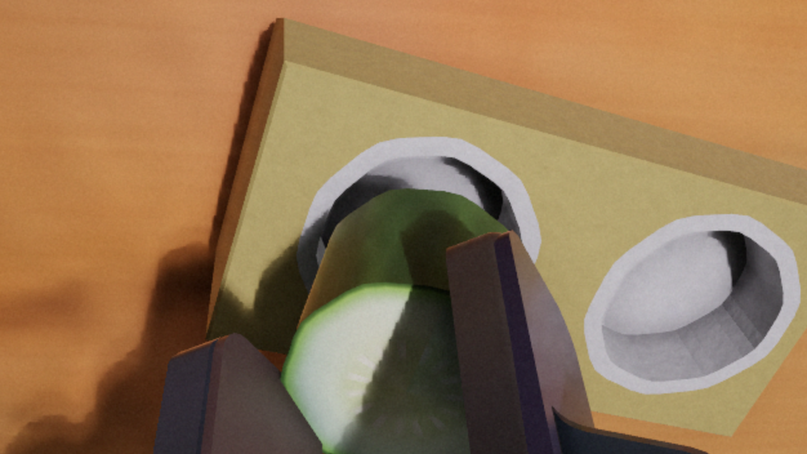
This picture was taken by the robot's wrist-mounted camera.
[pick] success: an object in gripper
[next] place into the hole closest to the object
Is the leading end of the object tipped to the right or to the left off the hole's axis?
right
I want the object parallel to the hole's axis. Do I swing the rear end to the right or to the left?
right
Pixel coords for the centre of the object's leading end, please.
(423, 285)
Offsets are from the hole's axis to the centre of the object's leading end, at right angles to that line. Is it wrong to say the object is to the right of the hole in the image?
Yes
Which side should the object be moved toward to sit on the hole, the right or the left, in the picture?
right
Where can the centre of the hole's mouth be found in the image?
(419, 248)
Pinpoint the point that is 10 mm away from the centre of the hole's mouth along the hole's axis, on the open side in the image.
(428, 285)
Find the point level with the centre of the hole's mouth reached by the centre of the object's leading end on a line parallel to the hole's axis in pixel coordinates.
(411, 235)
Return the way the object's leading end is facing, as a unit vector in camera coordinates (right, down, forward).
[0.12, -0.49, 0.87]
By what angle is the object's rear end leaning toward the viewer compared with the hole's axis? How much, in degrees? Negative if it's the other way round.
4.3
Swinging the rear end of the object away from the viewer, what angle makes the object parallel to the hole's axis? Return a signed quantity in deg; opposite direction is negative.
4.3
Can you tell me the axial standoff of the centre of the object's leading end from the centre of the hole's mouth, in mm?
13.6 mm
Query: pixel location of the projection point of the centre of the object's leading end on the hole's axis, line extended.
(432, 299)
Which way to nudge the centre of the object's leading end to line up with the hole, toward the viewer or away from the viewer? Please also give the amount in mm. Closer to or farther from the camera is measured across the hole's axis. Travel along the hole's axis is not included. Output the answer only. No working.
away, 2.8 mm
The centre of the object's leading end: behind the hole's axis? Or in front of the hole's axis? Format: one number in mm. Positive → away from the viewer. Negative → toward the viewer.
-2.8
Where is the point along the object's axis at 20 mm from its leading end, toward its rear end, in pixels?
(408, 376)
